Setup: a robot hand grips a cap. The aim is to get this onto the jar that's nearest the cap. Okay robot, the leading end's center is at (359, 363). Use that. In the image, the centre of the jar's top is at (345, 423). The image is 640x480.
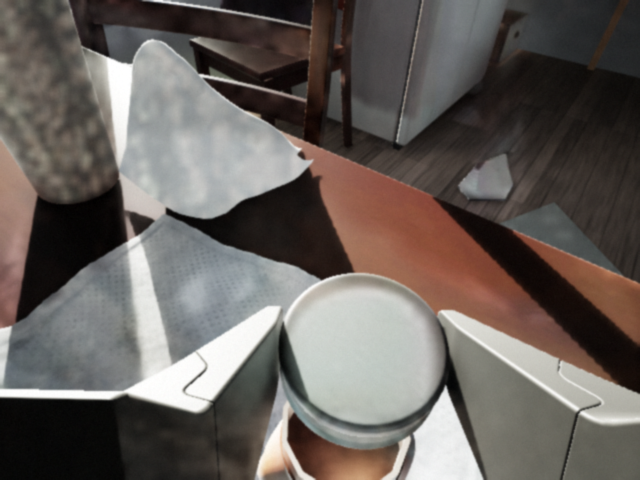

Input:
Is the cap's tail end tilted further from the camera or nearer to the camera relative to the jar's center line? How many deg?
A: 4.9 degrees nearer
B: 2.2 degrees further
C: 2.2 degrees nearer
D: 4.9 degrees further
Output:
A
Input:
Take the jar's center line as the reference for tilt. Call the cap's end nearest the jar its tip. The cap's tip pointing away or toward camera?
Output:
away
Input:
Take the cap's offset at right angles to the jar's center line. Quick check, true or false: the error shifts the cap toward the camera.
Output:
False
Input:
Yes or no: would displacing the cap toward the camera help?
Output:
Yes
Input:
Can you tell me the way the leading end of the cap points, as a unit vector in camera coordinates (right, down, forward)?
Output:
[-0.02, 0.65, 0.76]
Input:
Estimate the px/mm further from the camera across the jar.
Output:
3.6
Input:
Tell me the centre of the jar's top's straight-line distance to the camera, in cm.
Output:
12.3 cm
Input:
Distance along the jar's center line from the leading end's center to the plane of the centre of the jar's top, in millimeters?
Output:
16.7 mm
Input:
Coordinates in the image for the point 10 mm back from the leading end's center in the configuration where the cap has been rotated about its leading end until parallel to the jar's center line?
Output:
(363, 342)
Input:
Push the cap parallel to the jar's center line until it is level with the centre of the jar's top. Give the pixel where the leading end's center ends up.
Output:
(353, 391)
